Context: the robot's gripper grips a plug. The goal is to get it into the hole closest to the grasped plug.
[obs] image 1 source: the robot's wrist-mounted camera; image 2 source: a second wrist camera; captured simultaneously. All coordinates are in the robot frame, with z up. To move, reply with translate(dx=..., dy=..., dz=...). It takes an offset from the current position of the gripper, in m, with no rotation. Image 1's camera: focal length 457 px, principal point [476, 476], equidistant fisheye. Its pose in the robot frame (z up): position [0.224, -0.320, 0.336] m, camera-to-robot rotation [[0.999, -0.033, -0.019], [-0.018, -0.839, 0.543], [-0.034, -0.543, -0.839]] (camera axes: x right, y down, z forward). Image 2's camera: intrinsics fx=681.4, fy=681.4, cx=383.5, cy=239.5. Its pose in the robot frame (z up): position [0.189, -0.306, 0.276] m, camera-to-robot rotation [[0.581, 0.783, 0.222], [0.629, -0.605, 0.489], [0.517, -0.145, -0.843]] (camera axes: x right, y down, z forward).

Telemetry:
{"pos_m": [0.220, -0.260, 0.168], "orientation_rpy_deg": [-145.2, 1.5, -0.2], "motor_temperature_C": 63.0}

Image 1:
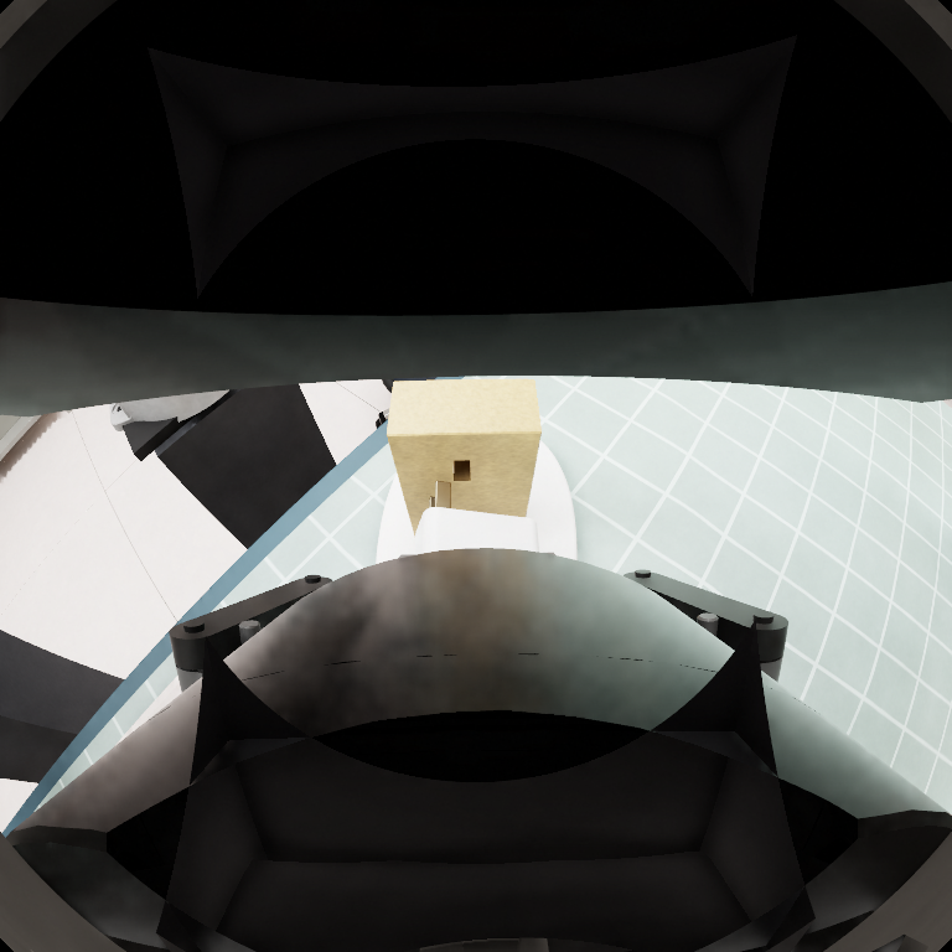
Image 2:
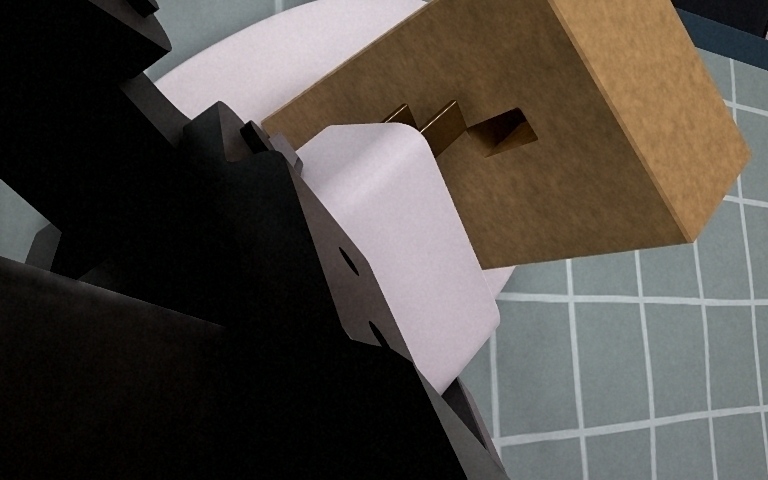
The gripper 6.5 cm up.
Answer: translate(dx=0.000, dy=0.000, dz=0.065)

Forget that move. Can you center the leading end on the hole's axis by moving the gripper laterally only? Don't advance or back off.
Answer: translate(dx=0.009, dy=0.000, dz=0.008)
